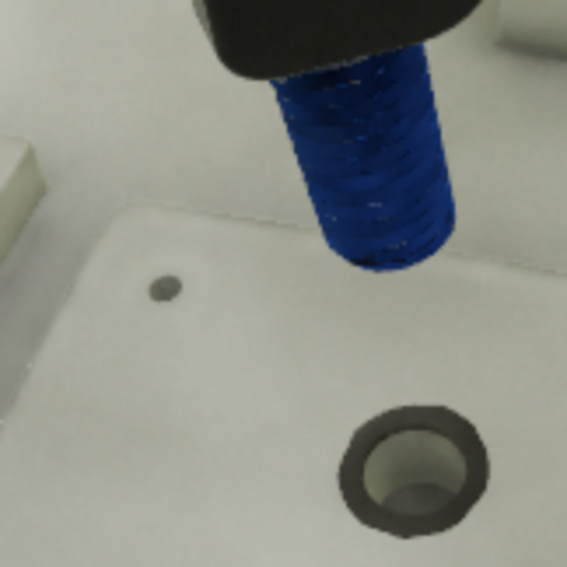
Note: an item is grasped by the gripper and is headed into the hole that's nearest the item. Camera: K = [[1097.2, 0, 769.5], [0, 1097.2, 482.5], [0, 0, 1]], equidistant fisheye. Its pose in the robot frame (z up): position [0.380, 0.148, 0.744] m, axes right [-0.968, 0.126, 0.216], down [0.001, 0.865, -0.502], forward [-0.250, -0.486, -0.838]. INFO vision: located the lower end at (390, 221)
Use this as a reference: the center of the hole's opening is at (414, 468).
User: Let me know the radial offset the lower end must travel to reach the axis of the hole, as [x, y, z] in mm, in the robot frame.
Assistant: [-0.1, 0.0, 0.0]
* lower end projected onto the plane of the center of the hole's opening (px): (413, 468)

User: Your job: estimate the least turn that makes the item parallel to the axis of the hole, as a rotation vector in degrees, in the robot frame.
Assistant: [4, -7, 0]

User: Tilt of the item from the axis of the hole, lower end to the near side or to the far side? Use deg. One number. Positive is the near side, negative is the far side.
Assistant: -3
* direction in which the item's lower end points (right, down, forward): [-0.10, 0.44, 0.89]
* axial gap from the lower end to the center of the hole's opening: 29 mm
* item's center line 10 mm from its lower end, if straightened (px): (382, 96)

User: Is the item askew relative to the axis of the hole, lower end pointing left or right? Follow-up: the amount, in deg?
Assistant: right, 8°

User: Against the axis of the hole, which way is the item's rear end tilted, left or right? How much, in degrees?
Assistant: left, 8°
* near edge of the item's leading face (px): (394, 273)
